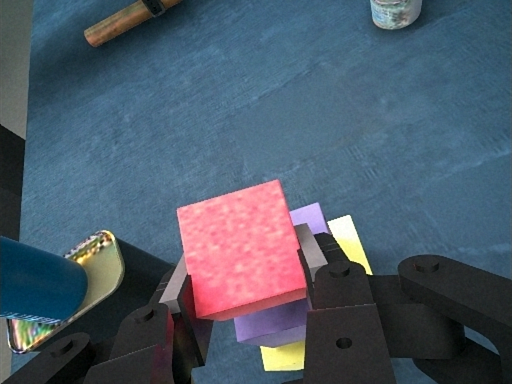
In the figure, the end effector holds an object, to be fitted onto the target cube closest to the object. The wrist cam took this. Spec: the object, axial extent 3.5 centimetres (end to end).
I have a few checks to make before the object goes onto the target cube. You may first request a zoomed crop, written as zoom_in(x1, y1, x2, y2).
zoom_in(130, 140, 370, 380)
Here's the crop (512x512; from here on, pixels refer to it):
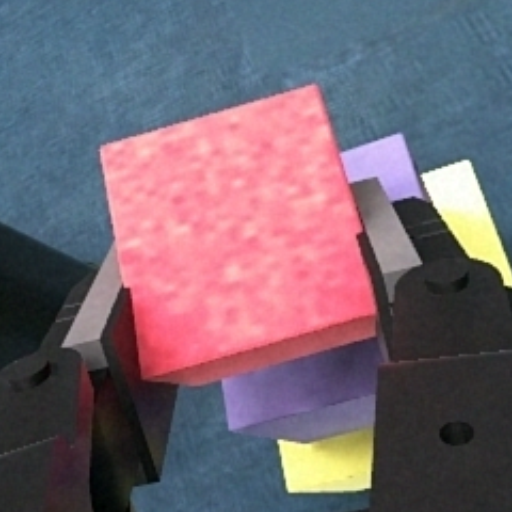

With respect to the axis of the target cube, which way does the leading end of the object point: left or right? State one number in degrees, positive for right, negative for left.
-12

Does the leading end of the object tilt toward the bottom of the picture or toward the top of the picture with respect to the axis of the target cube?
up

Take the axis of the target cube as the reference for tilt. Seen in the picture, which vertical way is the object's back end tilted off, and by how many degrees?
Down, 6°

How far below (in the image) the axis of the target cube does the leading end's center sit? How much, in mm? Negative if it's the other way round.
+2

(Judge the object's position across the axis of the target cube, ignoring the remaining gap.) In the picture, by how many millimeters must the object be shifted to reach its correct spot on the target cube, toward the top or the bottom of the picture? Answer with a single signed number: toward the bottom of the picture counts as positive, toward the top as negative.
-2 mm

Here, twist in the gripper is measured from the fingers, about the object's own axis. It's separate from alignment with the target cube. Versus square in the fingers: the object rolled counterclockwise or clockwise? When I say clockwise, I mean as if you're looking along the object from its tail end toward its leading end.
counterclockwise

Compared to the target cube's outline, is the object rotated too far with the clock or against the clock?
against

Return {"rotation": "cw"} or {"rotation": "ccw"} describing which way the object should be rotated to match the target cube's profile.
{"rotation": "cw"}

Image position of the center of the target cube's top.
(319, 273)

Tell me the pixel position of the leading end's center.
(265, 265)

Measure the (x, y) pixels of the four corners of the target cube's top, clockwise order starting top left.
(192, 200), (402, 130), (480, 366), (226, 433)

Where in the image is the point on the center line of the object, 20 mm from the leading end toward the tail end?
(249, 243)

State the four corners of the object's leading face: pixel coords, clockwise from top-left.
(158, 203), (329, 154), (384, 333), (195, 386)

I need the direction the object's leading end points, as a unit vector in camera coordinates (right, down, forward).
[0.13, 0.37, 0.92]

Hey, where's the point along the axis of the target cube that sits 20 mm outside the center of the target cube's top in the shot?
(289, 246)

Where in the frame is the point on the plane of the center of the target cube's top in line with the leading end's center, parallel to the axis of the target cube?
(292, 285)

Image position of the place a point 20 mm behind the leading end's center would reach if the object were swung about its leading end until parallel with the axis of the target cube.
(225, 233)

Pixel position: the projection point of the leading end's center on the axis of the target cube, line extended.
(295, 251)
